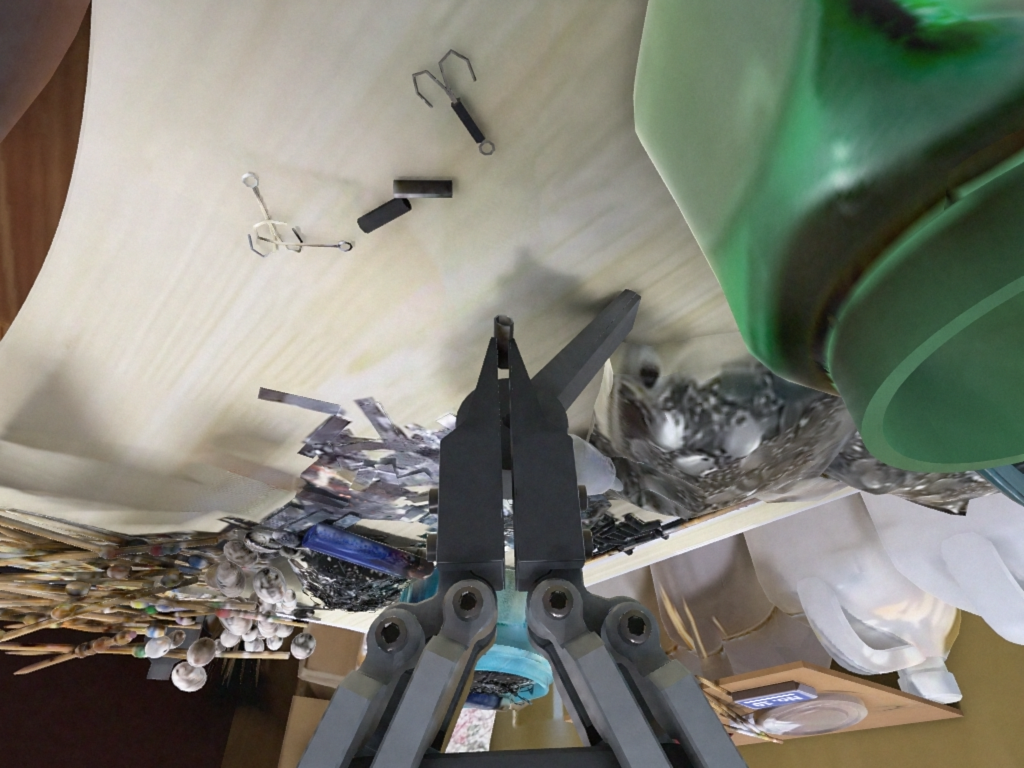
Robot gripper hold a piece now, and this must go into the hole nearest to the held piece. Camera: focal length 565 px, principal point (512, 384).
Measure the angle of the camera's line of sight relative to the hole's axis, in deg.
34
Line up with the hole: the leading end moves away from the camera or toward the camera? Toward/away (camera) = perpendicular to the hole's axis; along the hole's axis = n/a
Toward
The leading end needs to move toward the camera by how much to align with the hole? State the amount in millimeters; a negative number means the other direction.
+6
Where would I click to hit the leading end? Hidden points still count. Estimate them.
(502, 363)
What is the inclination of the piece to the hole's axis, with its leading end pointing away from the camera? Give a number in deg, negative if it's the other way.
-6
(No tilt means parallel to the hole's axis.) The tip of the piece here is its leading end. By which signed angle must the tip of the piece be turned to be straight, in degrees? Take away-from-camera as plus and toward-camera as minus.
+6°
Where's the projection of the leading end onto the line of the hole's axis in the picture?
(514, 380)
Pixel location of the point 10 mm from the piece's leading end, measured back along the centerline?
(503, 335)
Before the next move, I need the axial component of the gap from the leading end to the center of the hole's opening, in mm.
19
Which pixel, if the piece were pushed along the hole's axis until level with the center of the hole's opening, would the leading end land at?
(501, 405)
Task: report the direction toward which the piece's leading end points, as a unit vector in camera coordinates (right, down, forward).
[-0.03, 0.69, 0.72]
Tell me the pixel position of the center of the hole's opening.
(512, 421)
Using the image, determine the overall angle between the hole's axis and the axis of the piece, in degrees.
6
